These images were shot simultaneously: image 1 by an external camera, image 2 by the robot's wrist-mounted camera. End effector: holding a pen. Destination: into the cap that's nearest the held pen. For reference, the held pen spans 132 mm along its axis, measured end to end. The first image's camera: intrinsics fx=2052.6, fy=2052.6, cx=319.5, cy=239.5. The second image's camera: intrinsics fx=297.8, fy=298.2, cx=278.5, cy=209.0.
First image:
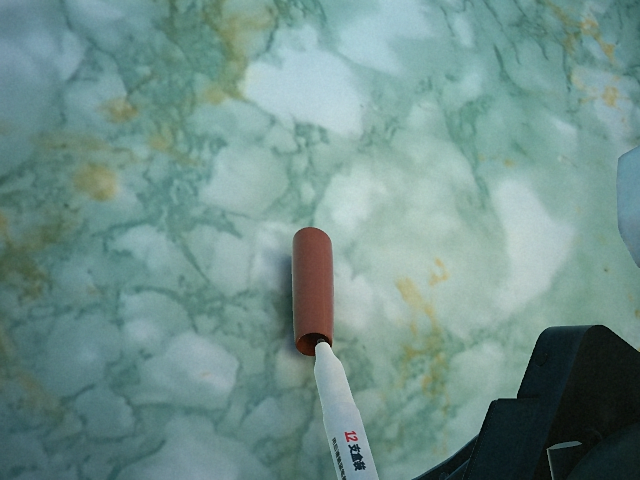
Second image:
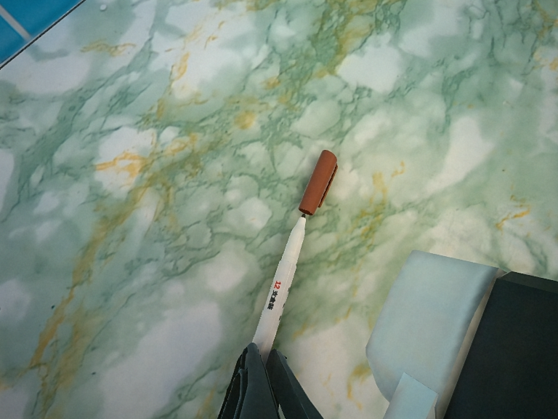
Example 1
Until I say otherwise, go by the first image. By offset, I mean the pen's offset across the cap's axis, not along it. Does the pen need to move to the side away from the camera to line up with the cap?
Yes
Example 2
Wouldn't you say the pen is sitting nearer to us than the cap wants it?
Yes
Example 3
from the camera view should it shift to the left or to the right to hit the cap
to the left
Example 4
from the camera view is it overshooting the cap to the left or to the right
to the right
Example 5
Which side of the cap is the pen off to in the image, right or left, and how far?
Right, 1.8 mm
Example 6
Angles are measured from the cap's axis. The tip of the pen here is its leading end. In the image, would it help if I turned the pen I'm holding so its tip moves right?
Yes
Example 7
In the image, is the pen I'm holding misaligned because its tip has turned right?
No
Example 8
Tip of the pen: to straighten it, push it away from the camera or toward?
Toward
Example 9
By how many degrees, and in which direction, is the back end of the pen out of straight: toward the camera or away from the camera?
7.7°, toward the camera
